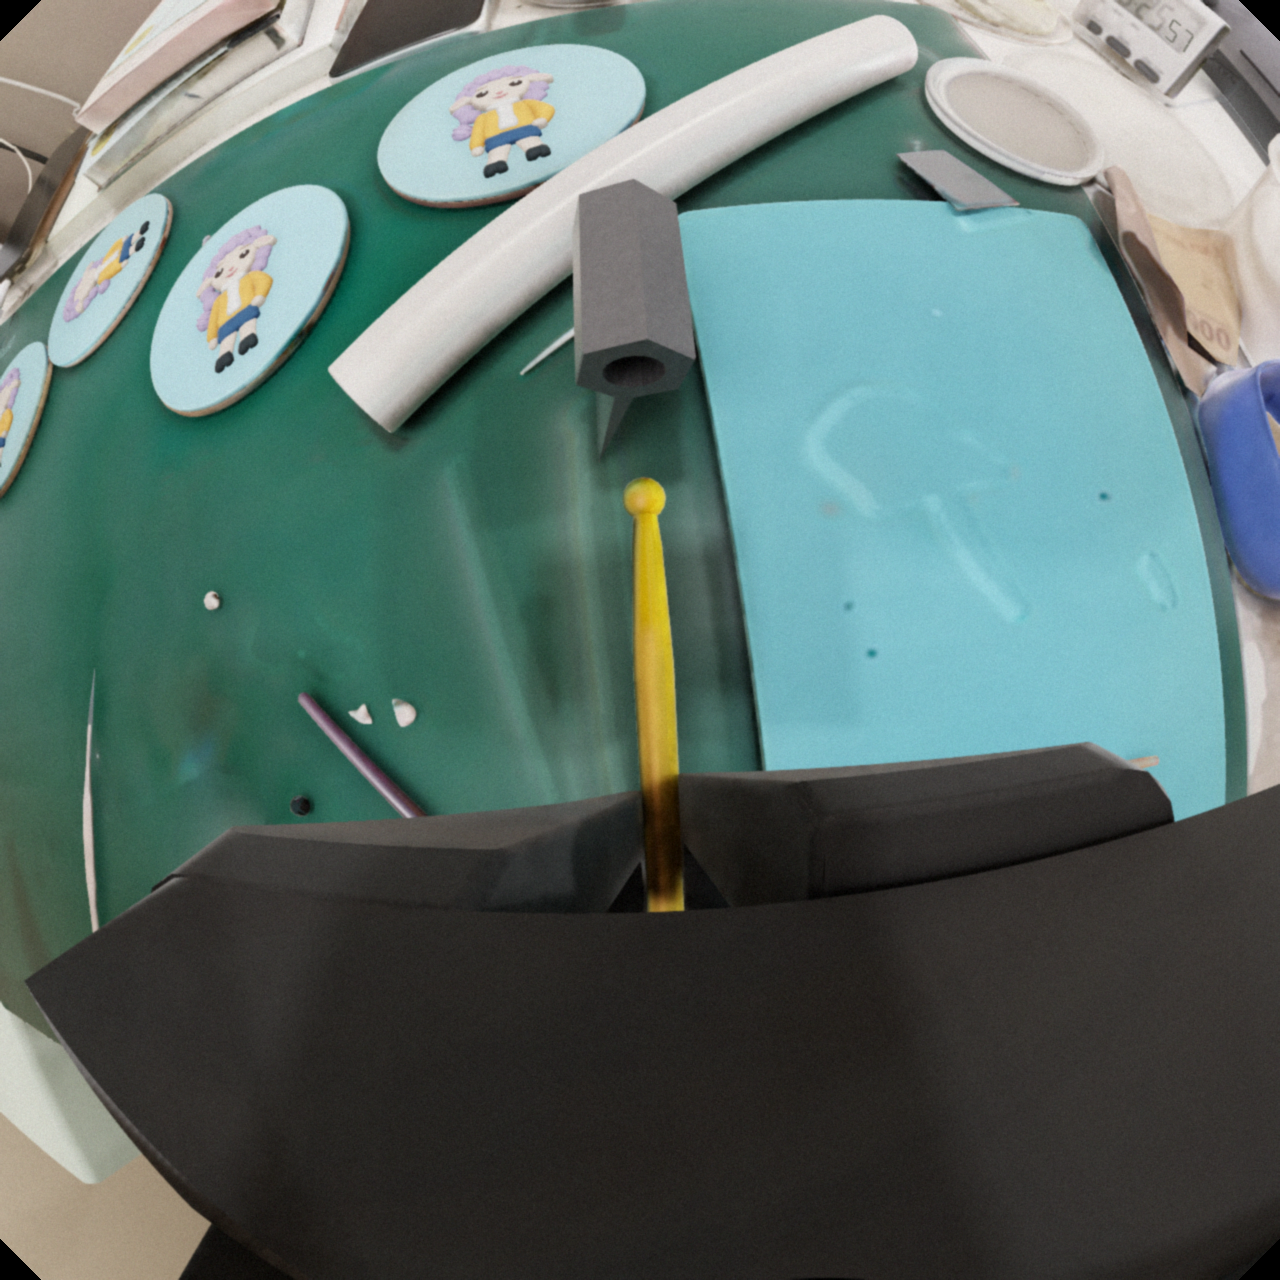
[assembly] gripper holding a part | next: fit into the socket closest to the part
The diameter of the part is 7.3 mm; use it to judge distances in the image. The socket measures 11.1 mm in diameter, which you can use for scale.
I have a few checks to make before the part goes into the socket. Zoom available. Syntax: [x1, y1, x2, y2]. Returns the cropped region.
[480, 250, 840, 610]
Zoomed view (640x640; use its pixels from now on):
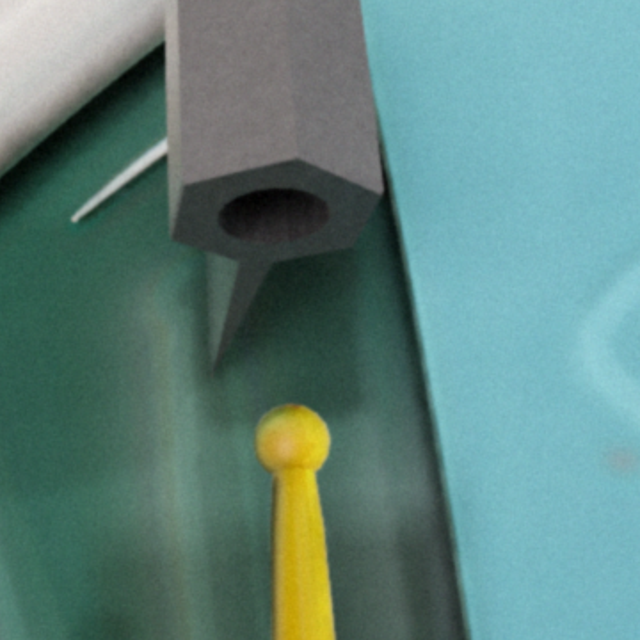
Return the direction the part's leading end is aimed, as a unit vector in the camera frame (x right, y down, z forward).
[-0.06, -1.00, 0.03]
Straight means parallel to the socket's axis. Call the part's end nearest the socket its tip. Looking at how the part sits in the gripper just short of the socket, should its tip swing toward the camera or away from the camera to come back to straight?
Its tip should swing 3° away from the camera.
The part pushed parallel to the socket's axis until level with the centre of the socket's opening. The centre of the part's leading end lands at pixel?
(276, 224)
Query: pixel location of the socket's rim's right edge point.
(330, 213)
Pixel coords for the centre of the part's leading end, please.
(289, 405)
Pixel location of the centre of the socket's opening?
(273, 217)
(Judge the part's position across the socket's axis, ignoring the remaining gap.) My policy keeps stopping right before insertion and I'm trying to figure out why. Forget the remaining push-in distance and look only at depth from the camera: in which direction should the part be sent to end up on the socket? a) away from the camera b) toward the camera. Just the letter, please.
b
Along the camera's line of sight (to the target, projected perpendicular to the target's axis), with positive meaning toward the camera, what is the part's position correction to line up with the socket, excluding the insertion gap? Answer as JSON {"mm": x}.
{"mm": 1.6}
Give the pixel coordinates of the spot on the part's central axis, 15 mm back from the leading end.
(298, 562)
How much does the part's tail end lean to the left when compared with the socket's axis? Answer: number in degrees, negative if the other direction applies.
0
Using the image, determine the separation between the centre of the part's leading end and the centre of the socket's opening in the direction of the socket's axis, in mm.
19.6 mm
